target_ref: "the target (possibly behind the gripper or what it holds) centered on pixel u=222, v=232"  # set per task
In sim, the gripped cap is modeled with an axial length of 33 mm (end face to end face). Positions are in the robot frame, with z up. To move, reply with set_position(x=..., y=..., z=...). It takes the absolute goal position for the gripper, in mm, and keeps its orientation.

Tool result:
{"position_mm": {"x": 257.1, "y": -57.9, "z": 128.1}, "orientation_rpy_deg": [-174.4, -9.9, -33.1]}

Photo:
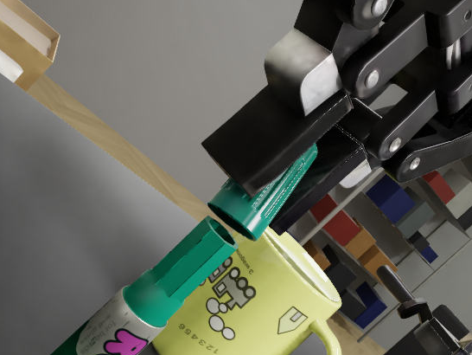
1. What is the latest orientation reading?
[-174.4, -9.9, -33.1]
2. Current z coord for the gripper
128.1
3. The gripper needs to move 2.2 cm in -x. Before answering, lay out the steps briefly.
Now at {"x": 257.1, "y": -57.9, "z": 128.1}
Move by {"x": -22.0, "y": 0.0, "z": 0.0}
x: 257.1 - 22.0 = 235.1
y: -57.9 + 0.0 = -57.9
z: 128.1 + 0.0 = 128.1
So: set_position(x=235.1, y=-57.9, z=128.1)
